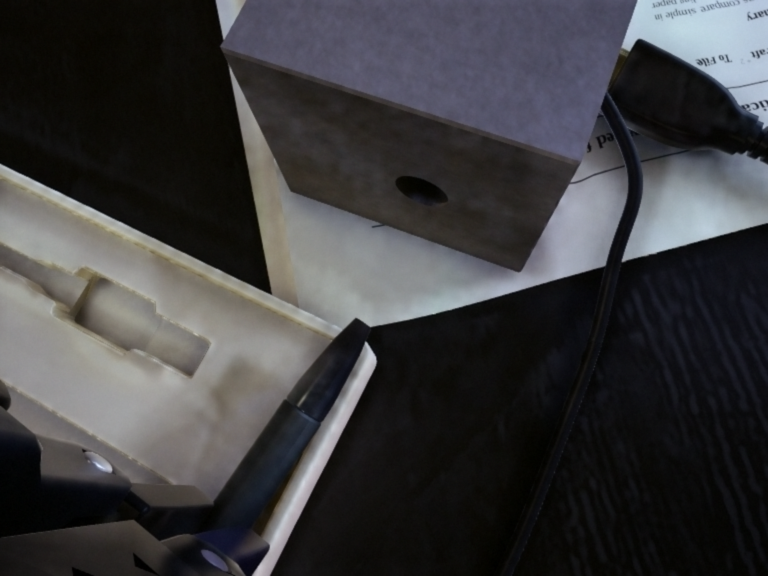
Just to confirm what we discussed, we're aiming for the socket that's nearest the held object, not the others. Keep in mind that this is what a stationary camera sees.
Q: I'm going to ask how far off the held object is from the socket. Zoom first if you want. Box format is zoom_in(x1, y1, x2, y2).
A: zoom_in(150, 70, 610, 530)
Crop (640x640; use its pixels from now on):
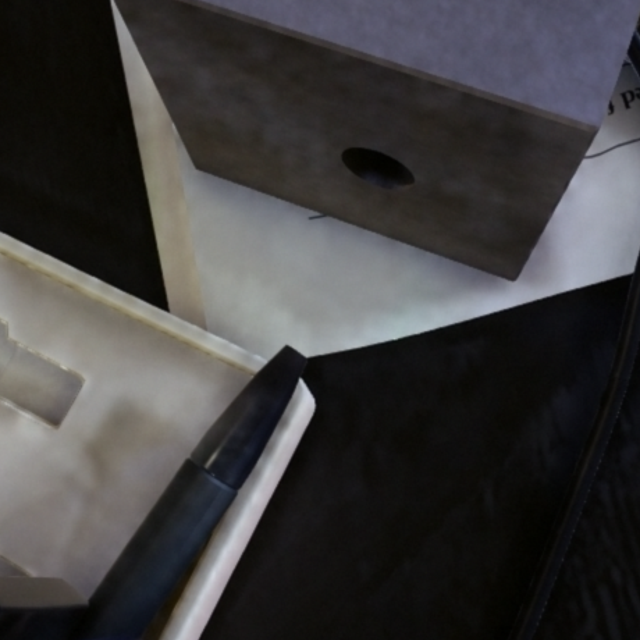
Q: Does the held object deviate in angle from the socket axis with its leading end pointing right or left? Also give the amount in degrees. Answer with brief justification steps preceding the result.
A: Leading end at (297, 351)
30 mm back along its center line: (179, 523)
If it were straight, that would be at (215, 546)
The difference has a component of 42.2 px left
At about 7.03 px/mm, that's 42.2 / 7.03 = 6.0 mm
Its rear end leans asin(6.0 / 30) = 12° that way, so its leading end points right
=> right, 12°
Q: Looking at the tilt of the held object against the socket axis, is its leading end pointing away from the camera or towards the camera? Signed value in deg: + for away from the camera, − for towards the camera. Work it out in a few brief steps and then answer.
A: If it were straight, the held object would be seen about 80° from end-on
It's seen about 86° from end-on
Its rear end leans 86 - 80 = 6° away from the camera, so its leading end points towards the camera
=> -6
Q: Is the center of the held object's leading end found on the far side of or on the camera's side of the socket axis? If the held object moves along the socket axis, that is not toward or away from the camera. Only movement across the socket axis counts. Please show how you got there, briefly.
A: Leading end at (297, 351), socket at (377, 169)
Gap along the axis ≈ 32.7 mm
Pushed straight in, it lands at (376, 164)
Its miss has a component of 4.2 px towards the camera
Scale that way ≈ 2.59 px/mm
Offset = 4.2 / 2.59 = 1.6 mm
=> camera's side
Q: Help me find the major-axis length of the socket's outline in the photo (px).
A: 79 px
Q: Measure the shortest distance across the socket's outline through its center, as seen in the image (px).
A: 32 px
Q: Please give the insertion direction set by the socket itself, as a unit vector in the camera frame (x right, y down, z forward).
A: [0.38, -0.90, 0.24]
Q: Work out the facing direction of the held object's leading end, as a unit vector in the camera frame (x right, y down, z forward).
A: [0.56, -0.82, 0.13]
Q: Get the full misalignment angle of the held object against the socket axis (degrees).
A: 13°
